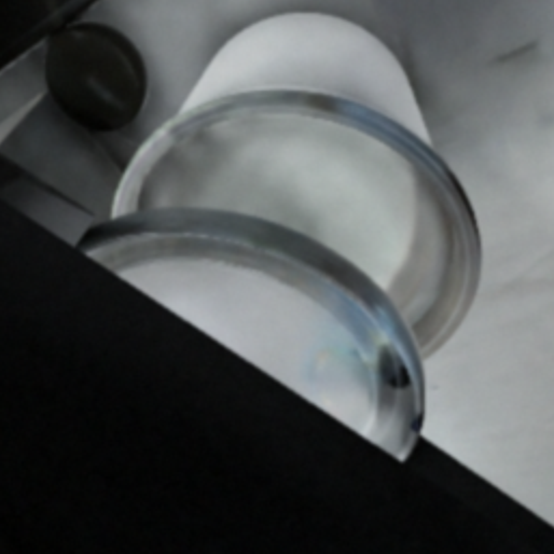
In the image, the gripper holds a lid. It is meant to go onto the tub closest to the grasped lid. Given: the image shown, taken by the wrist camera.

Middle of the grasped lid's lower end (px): [221, 368]
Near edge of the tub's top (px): [336, 100]
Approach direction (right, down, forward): [0.25, -0.66, 0.71]
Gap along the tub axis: 30.1 mm
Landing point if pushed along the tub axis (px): [249, 282]

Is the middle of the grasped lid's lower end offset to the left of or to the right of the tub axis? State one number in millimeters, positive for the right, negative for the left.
-7.3

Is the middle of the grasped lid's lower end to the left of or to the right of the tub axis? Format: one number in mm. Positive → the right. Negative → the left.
-7.3

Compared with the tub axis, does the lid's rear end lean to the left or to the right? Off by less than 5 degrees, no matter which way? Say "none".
none

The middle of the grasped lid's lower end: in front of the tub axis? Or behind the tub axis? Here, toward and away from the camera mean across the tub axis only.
Behind

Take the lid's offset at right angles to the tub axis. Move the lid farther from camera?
No
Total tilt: 1 degree
